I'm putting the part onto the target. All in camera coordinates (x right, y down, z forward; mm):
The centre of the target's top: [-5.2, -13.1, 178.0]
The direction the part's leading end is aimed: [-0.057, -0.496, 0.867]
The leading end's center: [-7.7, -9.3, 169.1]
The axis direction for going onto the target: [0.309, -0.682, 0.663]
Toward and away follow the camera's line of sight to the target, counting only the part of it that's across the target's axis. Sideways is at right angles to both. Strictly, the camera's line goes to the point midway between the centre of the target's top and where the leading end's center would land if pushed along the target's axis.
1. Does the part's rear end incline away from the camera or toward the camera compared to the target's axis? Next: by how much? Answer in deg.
23.3° toward
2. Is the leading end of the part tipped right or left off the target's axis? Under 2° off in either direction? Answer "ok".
left
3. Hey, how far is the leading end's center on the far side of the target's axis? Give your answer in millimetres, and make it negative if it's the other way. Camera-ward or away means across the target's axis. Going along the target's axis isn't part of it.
-3.6
